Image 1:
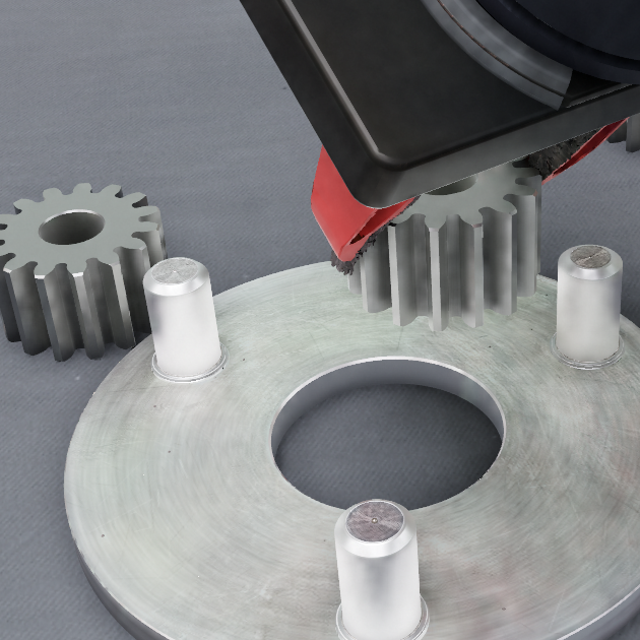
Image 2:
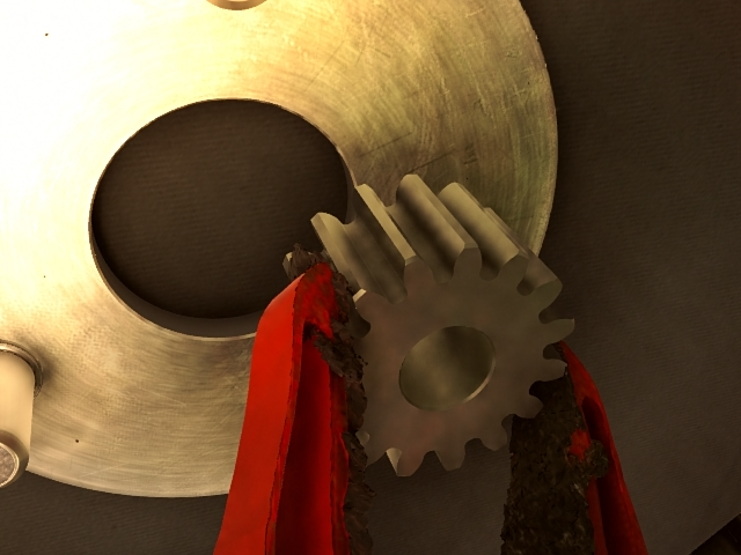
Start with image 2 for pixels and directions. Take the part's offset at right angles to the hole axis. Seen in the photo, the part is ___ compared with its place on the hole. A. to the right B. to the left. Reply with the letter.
A
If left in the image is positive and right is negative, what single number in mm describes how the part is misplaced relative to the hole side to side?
-22.6 mm
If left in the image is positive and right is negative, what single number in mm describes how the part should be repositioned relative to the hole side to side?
+22.6 mm
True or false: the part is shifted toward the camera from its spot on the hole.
False
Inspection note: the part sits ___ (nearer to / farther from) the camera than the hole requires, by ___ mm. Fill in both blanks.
Farther from, 10.1 mm
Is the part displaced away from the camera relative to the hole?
Yes
